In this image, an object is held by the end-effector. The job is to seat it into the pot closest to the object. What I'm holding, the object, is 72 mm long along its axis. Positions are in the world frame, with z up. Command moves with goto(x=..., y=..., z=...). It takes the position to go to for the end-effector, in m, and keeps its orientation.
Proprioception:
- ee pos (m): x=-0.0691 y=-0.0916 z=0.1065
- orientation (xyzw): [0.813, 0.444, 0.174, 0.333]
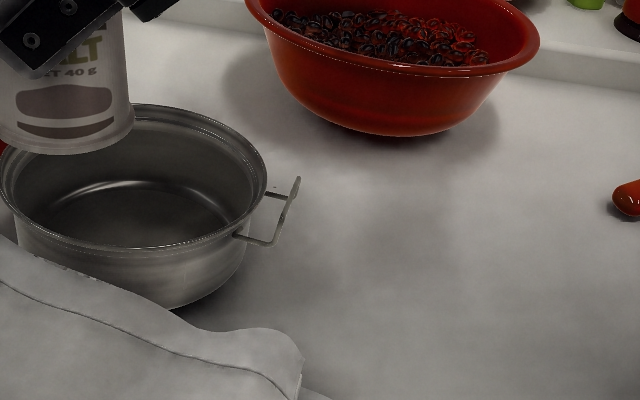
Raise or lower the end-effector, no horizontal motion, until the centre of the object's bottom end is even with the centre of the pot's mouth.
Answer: goto(x=-0.0691, y=-0.0916, z=0.0785)

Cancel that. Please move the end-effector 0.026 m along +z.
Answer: goto(x=-0.0691, y=-0.0916, z=0.1325)
